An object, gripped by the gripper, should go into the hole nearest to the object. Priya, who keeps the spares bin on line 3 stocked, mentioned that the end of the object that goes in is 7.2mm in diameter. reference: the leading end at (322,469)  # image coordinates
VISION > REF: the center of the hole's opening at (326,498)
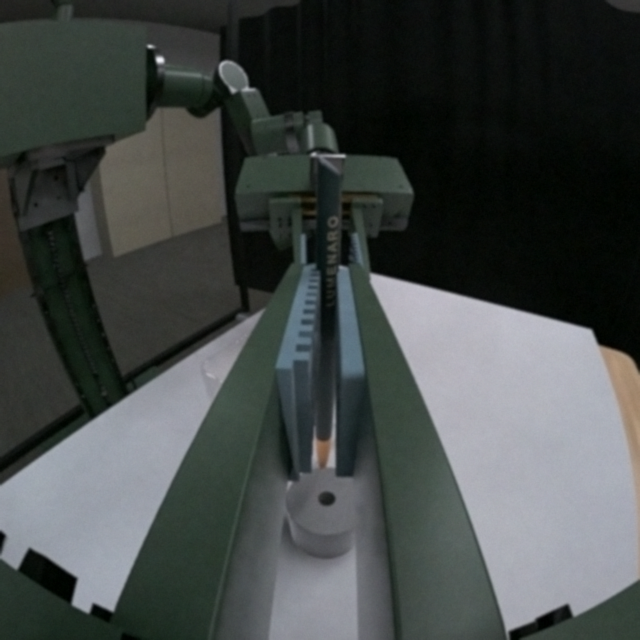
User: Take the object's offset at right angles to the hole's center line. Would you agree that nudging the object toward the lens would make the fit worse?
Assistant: No
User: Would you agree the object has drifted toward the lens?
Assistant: No
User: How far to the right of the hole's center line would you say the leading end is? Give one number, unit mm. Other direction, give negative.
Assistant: -3
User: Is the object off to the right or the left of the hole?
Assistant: It's off to the left.
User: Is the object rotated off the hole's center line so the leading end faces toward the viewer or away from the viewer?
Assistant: Away
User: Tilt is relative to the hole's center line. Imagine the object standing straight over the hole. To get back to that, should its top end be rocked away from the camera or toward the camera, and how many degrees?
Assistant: Away from the camera, 12 degrees.
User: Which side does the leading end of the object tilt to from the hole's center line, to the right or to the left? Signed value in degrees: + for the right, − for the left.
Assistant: -1
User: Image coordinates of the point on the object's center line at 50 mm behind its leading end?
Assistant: (323,425)
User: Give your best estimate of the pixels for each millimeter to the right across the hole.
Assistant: 1.8
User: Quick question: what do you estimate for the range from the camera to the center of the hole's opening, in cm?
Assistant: 19.1 cm
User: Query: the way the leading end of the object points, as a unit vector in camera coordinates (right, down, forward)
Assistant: [0.00, 0.75, 0.66]
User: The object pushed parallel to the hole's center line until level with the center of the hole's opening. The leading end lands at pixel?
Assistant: (322,487)
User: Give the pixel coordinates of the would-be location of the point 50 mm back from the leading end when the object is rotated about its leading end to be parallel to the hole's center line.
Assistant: (323,405)
